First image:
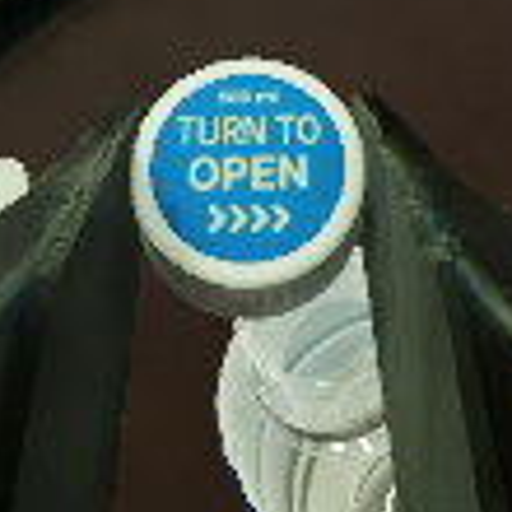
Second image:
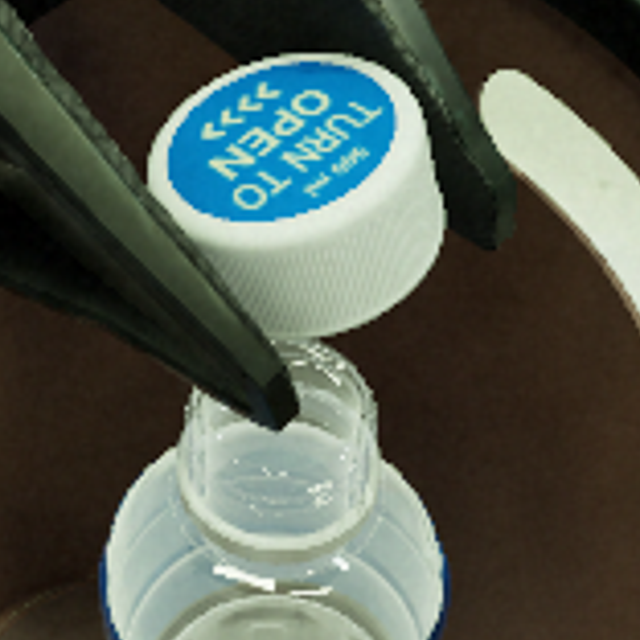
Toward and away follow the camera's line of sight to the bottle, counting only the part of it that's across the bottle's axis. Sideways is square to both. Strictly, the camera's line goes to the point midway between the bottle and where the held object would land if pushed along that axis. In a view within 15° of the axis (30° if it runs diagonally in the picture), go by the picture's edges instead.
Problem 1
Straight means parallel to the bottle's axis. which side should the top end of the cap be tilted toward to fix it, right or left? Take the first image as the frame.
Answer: left
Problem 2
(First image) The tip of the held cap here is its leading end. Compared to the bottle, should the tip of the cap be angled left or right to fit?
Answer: Right.
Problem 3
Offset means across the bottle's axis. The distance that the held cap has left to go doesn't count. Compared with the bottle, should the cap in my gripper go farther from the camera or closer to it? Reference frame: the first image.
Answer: It should go closer to the camera.
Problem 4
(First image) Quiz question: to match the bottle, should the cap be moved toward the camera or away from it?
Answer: Toward it
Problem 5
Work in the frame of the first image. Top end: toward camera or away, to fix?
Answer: away
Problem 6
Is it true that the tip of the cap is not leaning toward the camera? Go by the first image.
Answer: Yes
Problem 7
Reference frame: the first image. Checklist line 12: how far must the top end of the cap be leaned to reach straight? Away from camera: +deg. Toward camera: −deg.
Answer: 15°
